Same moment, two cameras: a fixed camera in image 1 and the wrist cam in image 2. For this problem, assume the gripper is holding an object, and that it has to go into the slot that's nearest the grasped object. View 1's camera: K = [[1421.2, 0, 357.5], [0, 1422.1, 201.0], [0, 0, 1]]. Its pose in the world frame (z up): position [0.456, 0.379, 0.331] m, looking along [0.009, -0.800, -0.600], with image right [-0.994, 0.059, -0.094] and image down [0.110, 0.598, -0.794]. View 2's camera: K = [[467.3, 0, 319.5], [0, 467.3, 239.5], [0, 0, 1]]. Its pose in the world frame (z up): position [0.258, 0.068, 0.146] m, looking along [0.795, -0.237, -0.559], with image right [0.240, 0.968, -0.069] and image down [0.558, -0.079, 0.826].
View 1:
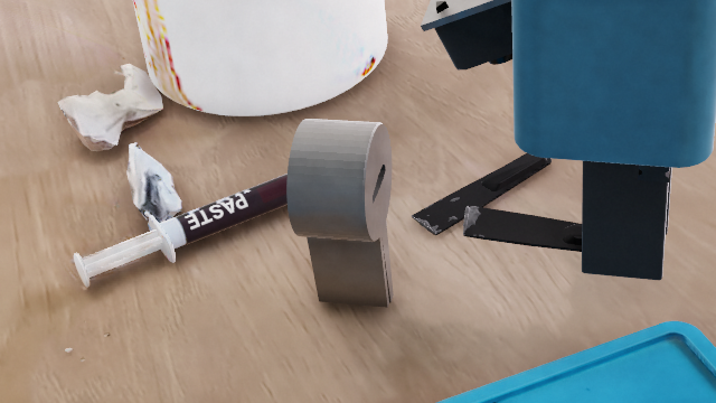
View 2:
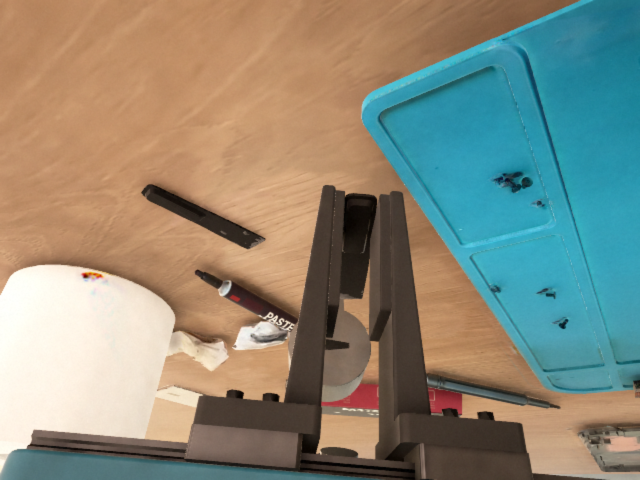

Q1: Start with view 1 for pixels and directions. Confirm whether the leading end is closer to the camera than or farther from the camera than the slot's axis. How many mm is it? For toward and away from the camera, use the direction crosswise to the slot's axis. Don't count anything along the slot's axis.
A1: 3.3 mm farther

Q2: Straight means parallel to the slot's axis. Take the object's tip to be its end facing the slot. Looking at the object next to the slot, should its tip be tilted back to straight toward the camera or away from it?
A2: Its tip should be tilted back away from the camera.

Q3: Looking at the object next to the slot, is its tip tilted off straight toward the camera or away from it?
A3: Its tip is tilted off toward the camera.

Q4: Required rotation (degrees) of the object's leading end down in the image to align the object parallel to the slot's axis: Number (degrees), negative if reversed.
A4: 4

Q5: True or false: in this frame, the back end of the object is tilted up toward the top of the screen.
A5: False

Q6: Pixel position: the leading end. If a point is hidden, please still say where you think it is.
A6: [462, 219]

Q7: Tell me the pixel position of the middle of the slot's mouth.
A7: [378, 182]

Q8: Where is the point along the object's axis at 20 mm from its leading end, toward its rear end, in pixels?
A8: [526, 228]

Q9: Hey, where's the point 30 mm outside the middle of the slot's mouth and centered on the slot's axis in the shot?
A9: [473, 188]

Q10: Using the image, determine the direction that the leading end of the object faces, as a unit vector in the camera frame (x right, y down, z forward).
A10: [-0.97, -0.14, 0.19]

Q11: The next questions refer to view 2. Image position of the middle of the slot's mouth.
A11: [329, 344]

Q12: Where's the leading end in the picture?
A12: [343, 299]

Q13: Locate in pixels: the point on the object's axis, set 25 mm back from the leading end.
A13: [350, 263]

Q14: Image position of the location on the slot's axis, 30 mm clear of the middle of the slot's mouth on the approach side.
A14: [334, 316]

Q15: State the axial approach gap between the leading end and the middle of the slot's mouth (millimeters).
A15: 26.7

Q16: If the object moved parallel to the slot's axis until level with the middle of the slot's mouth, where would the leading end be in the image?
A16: [338, 325]

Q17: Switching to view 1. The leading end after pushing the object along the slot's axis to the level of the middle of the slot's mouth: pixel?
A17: [379, 213]
